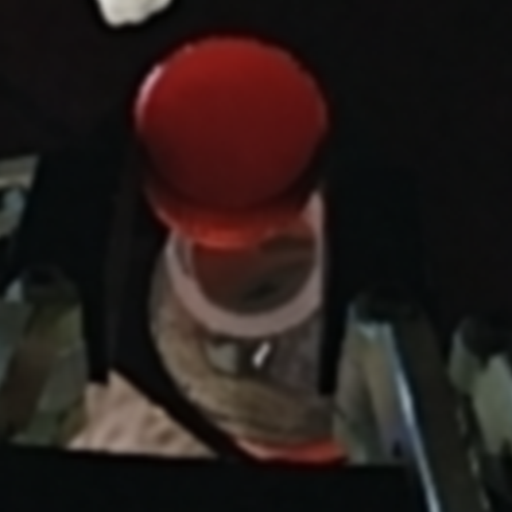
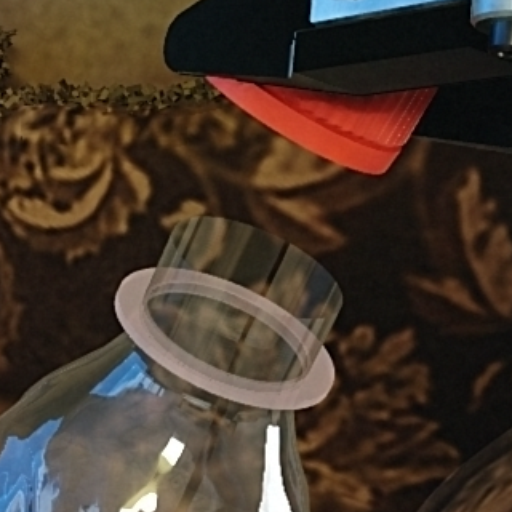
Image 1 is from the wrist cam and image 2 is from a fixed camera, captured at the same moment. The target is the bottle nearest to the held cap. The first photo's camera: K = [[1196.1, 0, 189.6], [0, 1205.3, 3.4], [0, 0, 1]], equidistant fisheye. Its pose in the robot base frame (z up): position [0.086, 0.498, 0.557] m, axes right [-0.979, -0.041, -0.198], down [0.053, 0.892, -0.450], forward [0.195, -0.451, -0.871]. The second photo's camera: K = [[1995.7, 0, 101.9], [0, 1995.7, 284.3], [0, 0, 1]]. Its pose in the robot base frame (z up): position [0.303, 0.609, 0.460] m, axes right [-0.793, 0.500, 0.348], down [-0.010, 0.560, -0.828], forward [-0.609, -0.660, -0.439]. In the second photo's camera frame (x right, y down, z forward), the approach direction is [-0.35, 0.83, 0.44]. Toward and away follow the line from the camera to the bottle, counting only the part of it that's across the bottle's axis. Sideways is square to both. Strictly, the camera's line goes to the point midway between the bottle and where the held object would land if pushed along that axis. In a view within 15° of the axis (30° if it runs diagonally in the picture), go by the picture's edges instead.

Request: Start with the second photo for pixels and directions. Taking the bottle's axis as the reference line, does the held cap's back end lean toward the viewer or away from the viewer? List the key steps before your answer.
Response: If it were straight, the held cap would be seen about 71° from end-on
It's seen about 78° from end-on
Its back end leans 78 - 71 = 7° away from the viewer, so its bottom points toward the viewer
Answer: Away
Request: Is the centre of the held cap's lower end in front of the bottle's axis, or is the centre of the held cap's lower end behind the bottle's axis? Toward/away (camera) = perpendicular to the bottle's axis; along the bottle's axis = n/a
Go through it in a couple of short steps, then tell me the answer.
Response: The second photo: bottom at [289, 110], bottle at [227, 330]
The first photo: bottom at [229, 158], bottle at [251, 250]
Let g be the gap along the axis, d the offset away from the second photo's camera, and s the offset to the right in the second photo
s ≈ -4.7 mm
In the second photo it looks 30.3 mm out along the axis: 0.9 g + 0.44 d = 30.3
In the first photo it looks 4.3 mm across the axis (right is positive): 0.97 d + 0.24 s = 4.3
Solving: g = 30.9 mm, d = 5.6 mm
Answer: Behind
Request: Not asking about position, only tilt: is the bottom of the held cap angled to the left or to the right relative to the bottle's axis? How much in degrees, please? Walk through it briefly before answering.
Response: Bottom at [289, 110]
10 mm back along its center line: [328, 47]
If it were straight, that would be at [319, 45]
The difference has a component of 9.6 px to the right
At about 7.55 px/mm, that's 9.6 / 7.55 = 1.3 mm
Its back end leans asin(1.3 / 10) = 7° that way, so its bottom points to the left
Answer: Left, 7°
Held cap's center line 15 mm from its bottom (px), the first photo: [230, 126]
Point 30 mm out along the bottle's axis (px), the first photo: [224, 202]
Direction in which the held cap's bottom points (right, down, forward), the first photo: [0.02, 0.45, 0.89]
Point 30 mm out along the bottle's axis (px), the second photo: [313, 144]
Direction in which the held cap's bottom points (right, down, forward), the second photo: [-0.49, 0.81, 0.32]
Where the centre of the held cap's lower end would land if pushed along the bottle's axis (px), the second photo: [204, 300]
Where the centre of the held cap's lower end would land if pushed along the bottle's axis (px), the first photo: [256, 213]
